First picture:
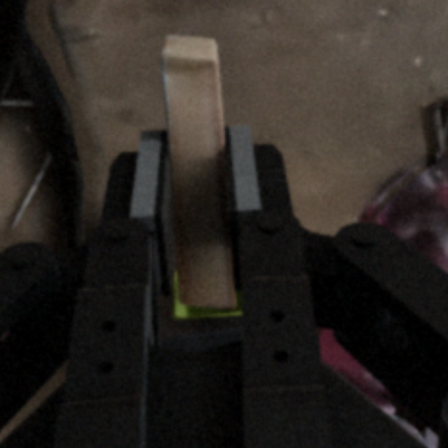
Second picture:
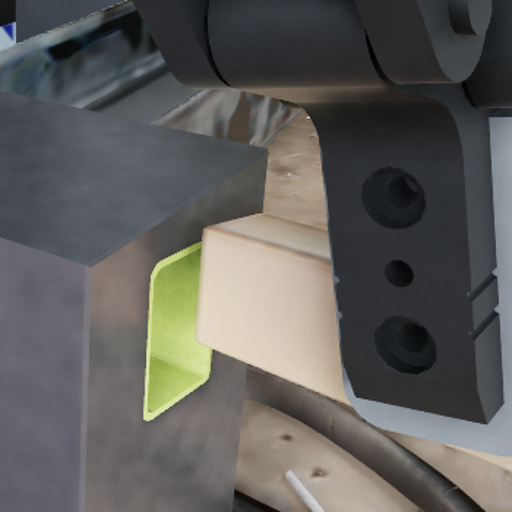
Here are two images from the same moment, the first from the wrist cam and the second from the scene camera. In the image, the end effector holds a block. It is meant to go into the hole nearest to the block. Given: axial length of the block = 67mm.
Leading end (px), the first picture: (209, 292)
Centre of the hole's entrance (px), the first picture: (212, 290)
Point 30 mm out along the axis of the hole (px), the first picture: (194, 190)
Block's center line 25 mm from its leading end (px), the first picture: (204, 205)
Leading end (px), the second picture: (221, 275)
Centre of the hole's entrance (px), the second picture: (183, 327)
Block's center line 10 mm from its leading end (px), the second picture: (284, 297)
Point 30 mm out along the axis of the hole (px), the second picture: (383, 397)
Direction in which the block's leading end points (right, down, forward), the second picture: [-0.72, -0.25, 0.65]
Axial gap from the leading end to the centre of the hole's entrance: 5.4 mm
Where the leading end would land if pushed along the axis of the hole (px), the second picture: (187, 265)
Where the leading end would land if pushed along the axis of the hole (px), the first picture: (212, 310)
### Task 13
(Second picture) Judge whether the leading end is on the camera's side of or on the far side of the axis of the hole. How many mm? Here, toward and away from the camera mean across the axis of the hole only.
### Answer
Camera's side, 5.5 mm
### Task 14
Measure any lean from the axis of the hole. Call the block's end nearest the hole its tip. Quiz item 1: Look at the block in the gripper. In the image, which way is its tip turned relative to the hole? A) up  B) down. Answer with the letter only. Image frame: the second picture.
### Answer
A
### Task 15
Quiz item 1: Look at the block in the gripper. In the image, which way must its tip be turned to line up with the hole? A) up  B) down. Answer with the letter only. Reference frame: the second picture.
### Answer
B
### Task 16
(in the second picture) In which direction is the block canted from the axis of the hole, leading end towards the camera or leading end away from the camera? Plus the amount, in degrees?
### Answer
Away, 5 deg
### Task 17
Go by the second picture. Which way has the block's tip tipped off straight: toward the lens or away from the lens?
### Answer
Away from the lens, by 5°.
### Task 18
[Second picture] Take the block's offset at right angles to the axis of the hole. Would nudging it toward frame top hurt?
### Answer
Yes
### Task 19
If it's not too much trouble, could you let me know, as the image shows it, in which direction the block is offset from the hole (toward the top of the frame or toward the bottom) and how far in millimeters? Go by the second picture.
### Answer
Toward the top of the frame, 9.1 mm
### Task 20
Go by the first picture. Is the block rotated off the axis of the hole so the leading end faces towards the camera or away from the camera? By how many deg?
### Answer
Away, 1 deg
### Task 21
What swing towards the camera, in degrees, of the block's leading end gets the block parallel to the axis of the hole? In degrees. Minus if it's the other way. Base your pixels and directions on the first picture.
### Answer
1
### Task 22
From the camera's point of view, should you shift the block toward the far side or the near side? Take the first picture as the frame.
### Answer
The far side
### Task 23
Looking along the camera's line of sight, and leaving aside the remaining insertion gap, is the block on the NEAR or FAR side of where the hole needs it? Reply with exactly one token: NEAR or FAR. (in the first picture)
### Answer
NEAR
